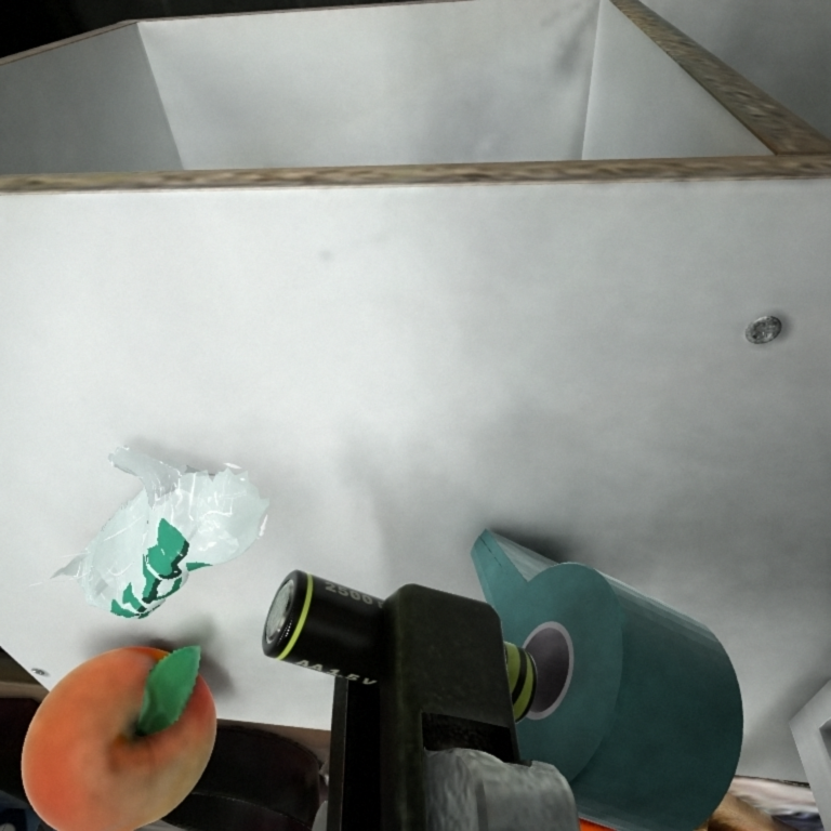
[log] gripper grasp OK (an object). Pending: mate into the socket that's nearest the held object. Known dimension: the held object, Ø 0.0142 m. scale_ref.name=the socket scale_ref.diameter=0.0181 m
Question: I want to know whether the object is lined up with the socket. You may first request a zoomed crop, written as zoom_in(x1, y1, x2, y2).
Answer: zoom_in(260, 351, 740, 831)
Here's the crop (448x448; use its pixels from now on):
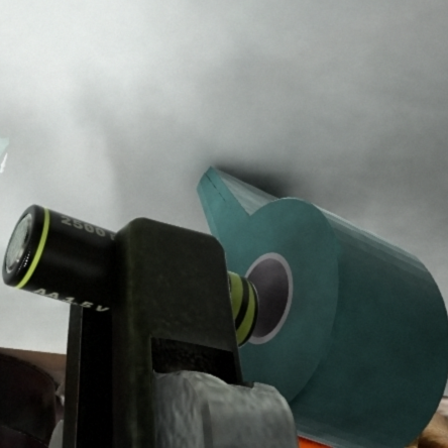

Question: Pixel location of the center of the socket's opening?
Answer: (263, 296)

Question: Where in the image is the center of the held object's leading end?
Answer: (242, 313)

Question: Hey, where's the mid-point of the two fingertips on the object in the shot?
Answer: (144, 249)

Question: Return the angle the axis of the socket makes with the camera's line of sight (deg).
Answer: 55°

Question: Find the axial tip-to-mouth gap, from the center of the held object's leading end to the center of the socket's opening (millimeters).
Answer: 12.3 mm

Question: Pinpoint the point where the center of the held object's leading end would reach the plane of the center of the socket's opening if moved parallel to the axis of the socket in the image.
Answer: (289, 332)

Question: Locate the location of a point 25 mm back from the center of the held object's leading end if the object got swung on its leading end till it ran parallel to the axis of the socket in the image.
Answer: (139, 272)

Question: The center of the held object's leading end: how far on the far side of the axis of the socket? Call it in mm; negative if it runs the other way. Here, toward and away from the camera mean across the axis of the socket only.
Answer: -12.4

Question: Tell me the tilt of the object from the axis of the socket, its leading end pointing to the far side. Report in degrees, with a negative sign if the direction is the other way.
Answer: +4

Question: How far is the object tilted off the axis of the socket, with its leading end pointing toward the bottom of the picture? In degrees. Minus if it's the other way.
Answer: -3

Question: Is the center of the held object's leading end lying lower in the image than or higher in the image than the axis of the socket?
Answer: Lower

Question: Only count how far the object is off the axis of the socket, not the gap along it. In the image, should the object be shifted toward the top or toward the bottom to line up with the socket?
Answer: Toward the top
